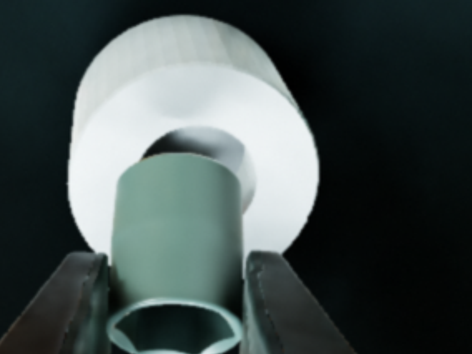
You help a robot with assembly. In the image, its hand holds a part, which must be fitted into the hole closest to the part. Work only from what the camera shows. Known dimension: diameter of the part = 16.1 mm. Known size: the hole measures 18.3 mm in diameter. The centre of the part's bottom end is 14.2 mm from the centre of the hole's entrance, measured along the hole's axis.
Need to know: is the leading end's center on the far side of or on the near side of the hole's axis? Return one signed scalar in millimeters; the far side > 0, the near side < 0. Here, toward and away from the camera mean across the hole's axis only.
-7.5
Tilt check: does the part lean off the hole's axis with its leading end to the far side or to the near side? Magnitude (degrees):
28.5° to the near side
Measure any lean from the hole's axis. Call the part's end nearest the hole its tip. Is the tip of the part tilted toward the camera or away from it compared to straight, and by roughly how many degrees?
Toward the camera, 28.5°
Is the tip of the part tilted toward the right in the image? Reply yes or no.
yes
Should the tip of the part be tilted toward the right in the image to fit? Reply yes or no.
no
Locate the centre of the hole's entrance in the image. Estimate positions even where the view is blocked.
(195, 182)
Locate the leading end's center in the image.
(179, 186)
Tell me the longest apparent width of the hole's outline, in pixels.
124
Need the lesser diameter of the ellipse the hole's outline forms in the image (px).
111
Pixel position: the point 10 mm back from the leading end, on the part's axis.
(177, 258)
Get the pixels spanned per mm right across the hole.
6.8
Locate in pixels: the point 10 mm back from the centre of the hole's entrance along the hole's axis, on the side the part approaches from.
(203, 217)
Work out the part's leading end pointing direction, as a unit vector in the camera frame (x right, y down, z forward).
[0.01, -0.71, 0.70]
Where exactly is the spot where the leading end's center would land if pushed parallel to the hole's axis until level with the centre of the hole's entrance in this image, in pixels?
(170, 140)
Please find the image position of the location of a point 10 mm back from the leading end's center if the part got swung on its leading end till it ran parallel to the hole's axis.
(186, 227)
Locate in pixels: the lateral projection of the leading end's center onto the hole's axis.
(207, 233)
